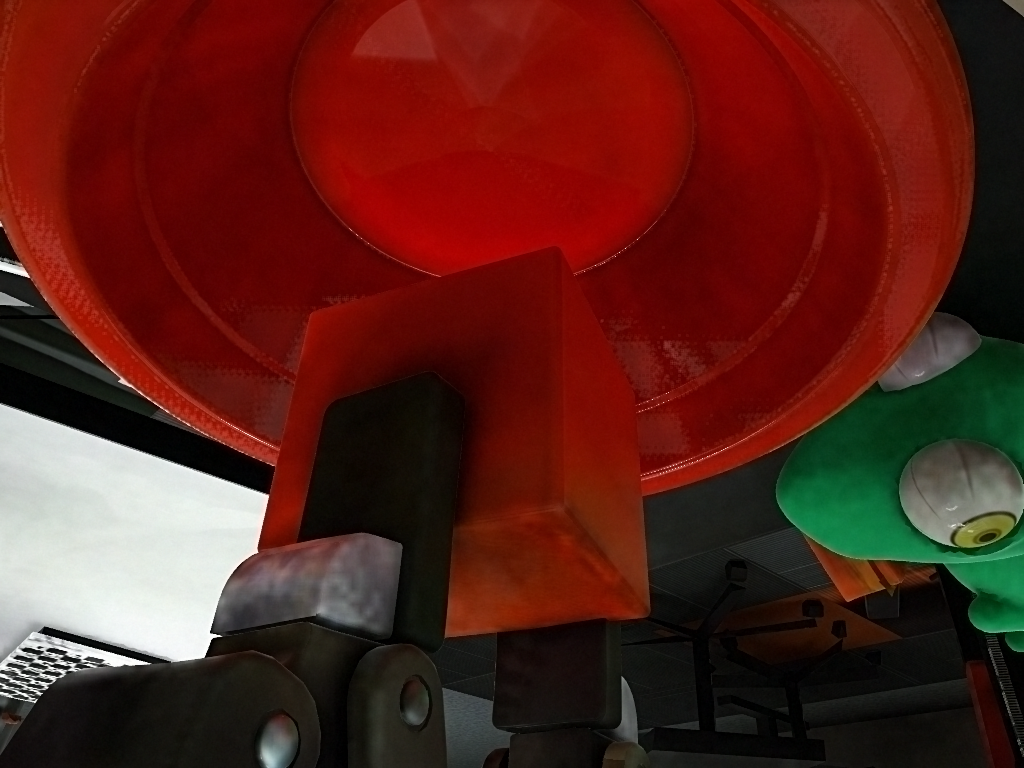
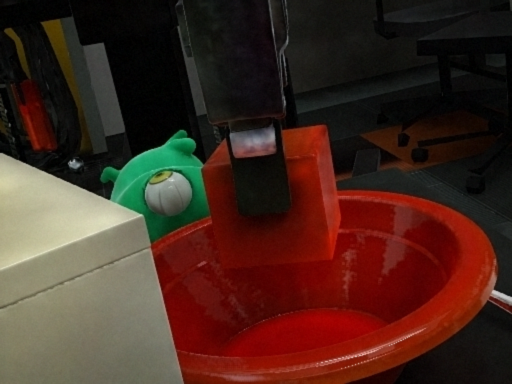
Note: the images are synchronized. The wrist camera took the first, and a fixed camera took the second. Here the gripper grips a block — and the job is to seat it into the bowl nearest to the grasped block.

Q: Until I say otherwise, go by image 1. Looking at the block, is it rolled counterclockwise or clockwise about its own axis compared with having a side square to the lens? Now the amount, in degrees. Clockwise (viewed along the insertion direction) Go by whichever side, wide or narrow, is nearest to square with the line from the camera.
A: Counterclockwise, 27°
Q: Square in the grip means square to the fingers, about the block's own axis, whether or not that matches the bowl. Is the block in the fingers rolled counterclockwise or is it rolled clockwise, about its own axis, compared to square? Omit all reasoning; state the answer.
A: Clockwise
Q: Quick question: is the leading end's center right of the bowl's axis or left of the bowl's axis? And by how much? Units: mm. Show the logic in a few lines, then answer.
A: Leading end at [482, 353], bowl at [479, 313]
Gap along the axis ≈ 8.4 mm
Pushed straight in, it lands at [485, 319]
Its miss has a component of 6.4 px right
Scale that way ≈ 5.12 px/mm
Offset = 6.4 / 5.12 = 1.2 mm
=> Right, 1.2 mm
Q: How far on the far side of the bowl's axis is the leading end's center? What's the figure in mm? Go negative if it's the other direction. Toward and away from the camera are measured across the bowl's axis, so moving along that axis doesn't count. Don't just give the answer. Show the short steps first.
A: Image 1: leading end at [482, 353], bowl at [479, 313]
Image 2: leading end at [284, 243], bowl at [287, 262]
Let g be the gap along the axis, d the offset away from image 1's camera, and s the offset to the right in image 1
s ≈ 1.2 mm
In image 1 it looks 7.5 mm out along the axis: 0.77 g + 0.64 d = 7.5
In image 2 it looks 0.1 mm across the axis (right is positive): 0.64 d - 0.77 s = 0.1
Solving: g = 8.4 mm, d = 1.6 mm
=> +1.6
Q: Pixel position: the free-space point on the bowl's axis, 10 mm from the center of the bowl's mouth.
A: [475, 354]
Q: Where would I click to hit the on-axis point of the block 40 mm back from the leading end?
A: [469, 552]
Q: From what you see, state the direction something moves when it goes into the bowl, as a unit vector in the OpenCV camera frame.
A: [0.04, -0.82, 0.57]
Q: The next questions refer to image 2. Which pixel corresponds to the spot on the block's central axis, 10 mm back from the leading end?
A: [280, 223]
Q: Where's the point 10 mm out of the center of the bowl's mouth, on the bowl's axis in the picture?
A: [283, 242]
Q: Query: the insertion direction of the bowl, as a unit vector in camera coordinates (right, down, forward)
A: [0.17, 0.93, 0.33]
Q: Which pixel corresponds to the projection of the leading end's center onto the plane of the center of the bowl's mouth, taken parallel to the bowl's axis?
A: [287, 260]
